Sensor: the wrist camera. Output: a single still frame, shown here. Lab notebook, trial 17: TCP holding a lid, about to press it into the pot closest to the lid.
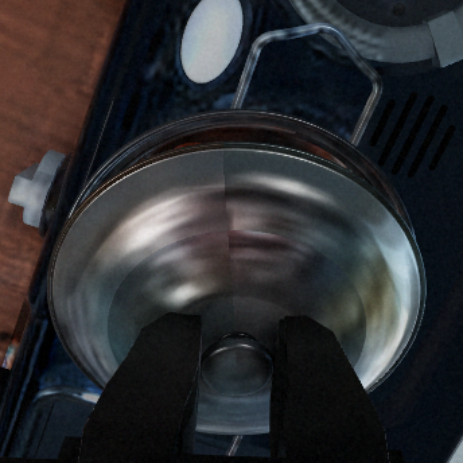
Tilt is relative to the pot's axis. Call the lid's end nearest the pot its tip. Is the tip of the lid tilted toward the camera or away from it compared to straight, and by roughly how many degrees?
Toward the camera, 12°
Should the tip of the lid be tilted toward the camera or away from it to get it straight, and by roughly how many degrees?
Away from the camera, 12°
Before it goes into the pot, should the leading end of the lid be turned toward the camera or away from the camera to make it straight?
away
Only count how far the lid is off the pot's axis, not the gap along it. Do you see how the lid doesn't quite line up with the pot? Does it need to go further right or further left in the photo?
It needs to go further right.
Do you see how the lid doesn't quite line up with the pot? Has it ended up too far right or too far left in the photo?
It's ended up too far left.
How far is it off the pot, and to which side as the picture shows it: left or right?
0.7 mm to the left
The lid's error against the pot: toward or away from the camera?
Toward
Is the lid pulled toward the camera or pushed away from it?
pulled
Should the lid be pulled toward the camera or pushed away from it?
pushed
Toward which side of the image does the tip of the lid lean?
Right
